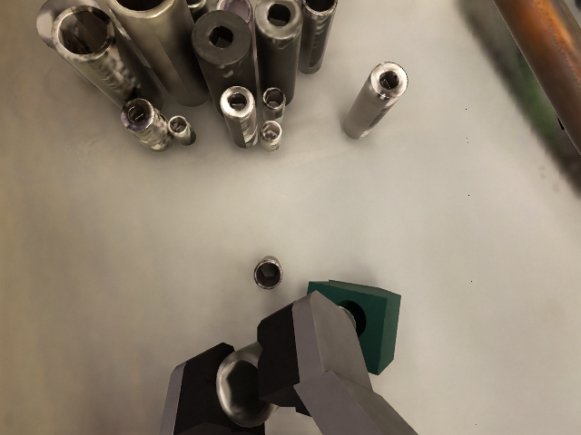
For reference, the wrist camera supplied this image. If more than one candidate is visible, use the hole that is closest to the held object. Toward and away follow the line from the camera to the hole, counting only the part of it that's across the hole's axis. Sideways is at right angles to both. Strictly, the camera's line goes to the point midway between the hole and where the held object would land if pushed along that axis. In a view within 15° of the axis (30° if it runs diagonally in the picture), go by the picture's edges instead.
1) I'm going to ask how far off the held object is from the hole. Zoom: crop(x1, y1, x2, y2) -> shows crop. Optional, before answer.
crop(290, 260, 400, 370)
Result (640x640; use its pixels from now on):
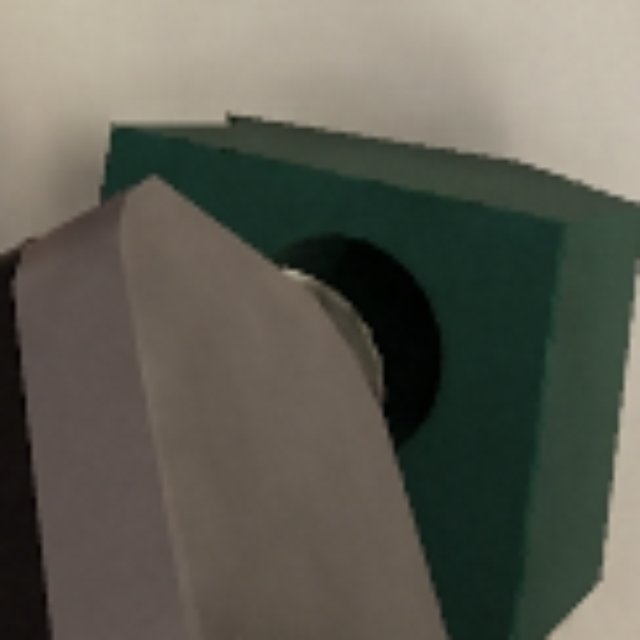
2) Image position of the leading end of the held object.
(281, 378)
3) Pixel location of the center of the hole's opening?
(336, 347)
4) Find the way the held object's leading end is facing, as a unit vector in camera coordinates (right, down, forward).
[0.44, 0.11, 0.89]
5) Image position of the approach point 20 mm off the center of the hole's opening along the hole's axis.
(241, 377)
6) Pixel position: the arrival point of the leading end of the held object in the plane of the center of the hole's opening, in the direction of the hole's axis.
(390, 341)
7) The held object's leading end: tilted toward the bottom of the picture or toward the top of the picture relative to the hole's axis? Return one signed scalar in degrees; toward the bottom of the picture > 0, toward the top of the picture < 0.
-5.3
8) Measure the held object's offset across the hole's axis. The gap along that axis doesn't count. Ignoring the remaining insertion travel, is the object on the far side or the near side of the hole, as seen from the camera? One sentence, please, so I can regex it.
It is on the near side.
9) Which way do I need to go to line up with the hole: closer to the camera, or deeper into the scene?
Deeper into the scene.
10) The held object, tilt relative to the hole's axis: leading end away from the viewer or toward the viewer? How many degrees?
away, 1.4°
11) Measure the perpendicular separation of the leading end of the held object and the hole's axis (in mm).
4 mm
